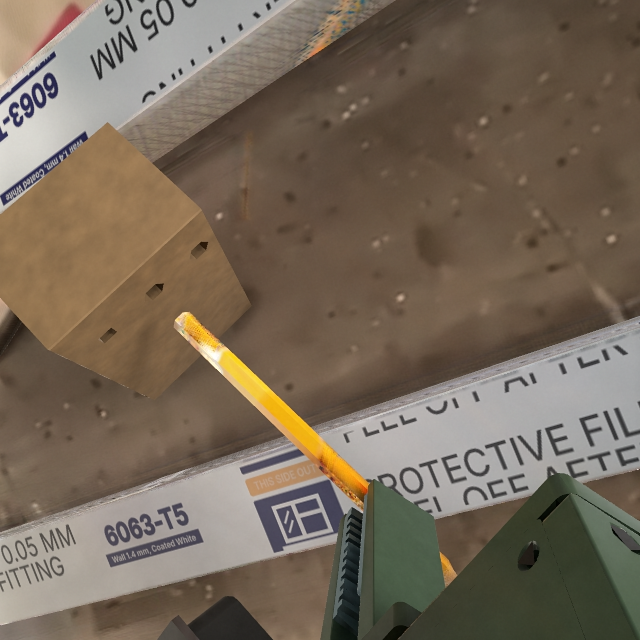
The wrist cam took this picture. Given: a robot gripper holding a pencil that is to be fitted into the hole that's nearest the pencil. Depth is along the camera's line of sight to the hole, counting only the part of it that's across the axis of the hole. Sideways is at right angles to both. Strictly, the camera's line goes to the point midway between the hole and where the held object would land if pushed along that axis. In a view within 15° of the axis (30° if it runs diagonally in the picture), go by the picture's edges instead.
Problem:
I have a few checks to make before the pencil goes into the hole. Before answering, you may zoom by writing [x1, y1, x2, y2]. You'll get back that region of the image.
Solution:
[120, 270, 240, 390]
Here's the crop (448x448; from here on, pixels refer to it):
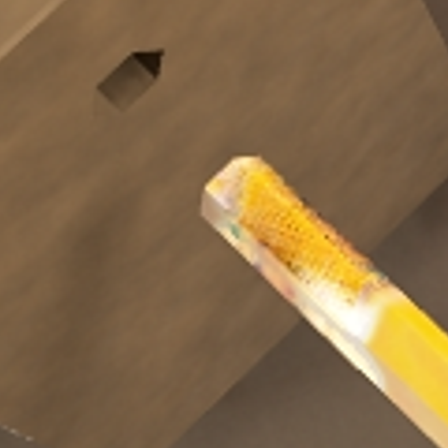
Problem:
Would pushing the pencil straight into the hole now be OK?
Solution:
No. Swing the pencil's back end 3° away from the viewer, pivoting on its leading end. Move the pencil 1.8 mm toward the viewer. Then push it straight in.
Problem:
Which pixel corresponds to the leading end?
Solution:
[229, 184]
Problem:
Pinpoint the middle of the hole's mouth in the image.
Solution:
[127, 83]
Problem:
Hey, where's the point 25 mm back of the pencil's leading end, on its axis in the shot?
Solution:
[398, 348]
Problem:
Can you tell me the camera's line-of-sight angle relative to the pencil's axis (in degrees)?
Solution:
65°
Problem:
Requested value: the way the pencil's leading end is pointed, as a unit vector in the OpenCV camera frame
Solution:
[-0.72, -0.64, 0.26]
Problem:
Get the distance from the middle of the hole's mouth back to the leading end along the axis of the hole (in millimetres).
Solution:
14.8 mm
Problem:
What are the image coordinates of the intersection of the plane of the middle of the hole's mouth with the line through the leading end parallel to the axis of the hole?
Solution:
[132, 88]
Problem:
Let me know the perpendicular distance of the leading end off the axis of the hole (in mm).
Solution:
1.8 mm
